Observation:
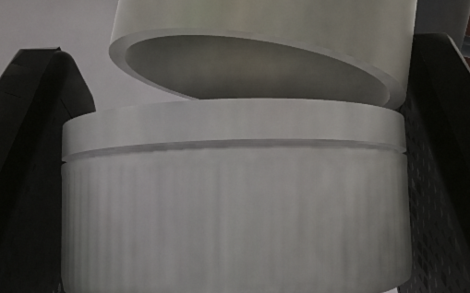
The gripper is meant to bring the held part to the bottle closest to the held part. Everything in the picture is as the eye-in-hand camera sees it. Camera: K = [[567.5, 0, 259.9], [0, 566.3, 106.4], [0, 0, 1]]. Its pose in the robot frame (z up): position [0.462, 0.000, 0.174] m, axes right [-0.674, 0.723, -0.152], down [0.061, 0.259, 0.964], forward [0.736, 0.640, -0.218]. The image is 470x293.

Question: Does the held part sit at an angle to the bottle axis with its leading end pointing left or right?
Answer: Left
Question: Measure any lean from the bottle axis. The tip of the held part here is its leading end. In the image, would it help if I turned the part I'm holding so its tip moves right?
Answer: Yes
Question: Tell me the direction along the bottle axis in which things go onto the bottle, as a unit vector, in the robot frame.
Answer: [0.00, 0.00, -1.00]
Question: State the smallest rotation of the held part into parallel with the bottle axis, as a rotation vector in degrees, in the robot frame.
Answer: [10, 5, 0]
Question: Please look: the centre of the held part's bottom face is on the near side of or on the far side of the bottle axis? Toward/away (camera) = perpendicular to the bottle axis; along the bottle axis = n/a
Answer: Far side
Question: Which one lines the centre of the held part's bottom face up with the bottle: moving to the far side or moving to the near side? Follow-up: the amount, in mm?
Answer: 3.9 mm to the near side
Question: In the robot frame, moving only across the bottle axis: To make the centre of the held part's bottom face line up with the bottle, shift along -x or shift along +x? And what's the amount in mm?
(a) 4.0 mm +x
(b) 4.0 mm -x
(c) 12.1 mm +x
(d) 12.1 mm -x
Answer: b
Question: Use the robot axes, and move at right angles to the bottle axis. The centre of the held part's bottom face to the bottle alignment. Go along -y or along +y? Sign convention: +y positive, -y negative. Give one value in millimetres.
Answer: -1.4
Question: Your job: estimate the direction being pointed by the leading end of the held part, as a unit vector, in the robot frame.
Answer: [0.09, -0.16, -0.98]
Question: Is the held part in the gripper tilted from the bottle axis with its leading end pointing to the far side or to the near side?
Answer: Near side
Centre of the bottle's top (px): (256, 83)
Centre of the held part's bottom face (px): (235, 129)
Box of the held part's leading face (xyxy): [63, 98, 403, 147]
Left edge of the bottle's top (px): (109, 59)
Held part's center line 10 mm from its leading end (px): (237, 215)
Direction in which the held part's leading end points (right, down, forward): [-0.03, -0.98, 0.18]
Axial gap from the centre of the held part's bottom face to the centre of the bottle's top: 5.0 mm
